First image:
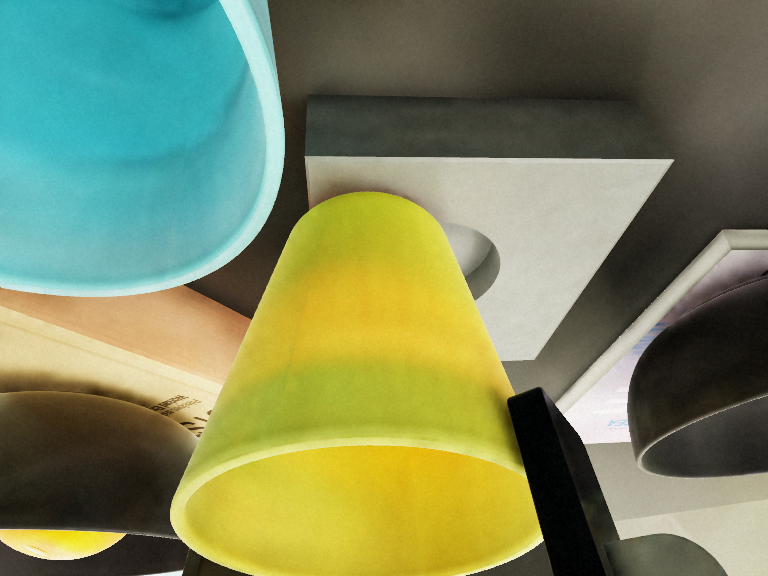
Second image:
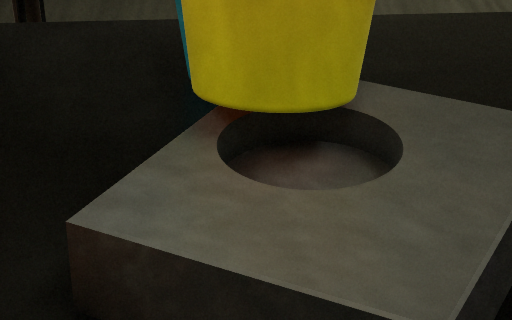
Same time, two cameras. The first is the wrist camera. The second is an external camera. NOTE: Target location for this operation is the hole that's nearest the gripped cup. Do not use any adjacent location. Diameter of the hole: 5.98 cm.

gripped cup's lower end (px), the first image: x=368, y=260
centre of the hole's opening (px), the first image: x=422, y=276
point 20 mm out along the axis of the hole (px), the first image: x=428, y=321
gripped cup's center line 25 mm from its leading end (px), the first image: x=368, y=314
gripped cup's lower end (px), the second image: x=274, y=93
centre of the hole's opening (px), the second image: x=309, y=143
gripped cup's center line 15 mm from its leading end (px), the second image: x=275, y=49
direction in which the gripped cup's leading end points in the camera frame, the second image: [-0.03, 0.95, 0.30]
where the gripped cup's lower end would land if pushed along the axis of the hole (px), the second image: x=273, y=109
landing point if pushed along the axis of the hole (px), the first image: x=367, y=247
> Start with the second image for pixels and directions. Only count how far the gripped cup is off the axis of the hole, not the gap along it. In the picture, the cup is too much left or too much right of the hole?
Too much left
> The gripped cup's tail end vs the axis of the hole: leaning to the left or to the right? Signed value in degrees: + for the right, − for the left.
1
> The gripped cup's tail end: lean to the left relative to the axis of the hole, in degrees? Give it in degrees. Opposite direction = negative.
-1
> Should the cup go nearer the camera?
Yes
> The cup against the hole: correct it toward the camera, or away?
toward the camera
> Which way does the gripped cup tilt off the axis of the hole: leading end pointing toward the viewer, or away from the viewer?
toward
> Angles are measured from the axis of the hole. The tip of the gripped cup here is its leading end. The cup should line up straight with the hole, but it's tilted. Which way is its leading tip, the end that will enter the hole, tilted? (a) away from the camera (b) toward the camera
b
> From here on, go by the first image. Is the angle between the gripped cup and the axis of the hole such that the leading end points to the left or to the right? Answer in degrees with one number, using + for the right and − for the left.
2
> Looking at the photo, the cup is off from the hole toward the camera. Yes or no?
Yes
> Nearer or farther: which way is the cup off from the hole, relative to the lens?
Nearer
